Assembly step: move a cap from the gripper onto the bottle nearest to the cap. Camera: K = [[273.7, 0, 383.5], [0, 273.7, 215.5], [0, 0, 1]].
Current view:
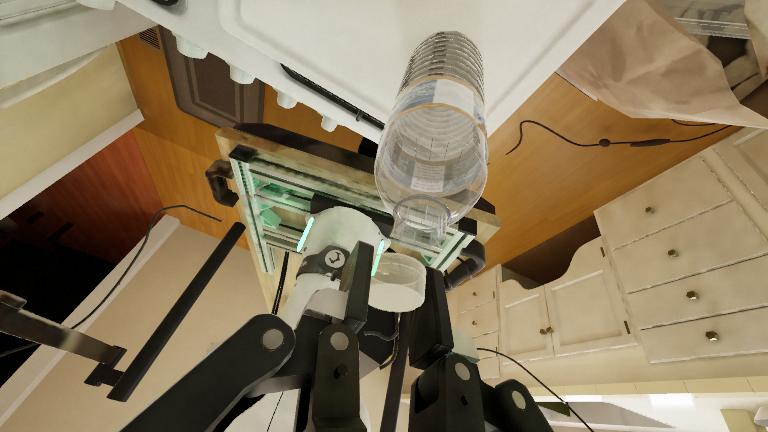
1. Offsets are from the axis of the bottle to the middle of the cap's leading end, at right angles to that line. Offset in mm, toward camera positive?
-5.4 mm
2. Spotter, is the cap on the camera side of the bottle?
No
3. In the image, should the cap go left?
No
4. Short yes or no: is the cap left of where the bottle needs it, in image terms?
Yes
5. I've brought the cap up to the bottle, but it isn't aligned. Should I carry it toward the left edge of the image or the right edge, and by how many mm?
The right edge, 7.8 mm
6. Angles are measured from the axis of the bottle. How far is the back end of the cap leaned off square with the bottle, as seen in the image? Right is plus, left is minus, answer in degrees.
5.1°
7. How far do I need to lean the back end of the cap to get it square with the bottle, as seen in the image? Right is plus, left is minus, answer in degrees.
-5.1°
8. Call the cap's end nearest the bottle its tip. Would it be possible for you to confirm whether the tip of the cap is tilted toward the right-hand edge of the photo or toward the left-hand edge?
It is tilted toward the left-hand edge.
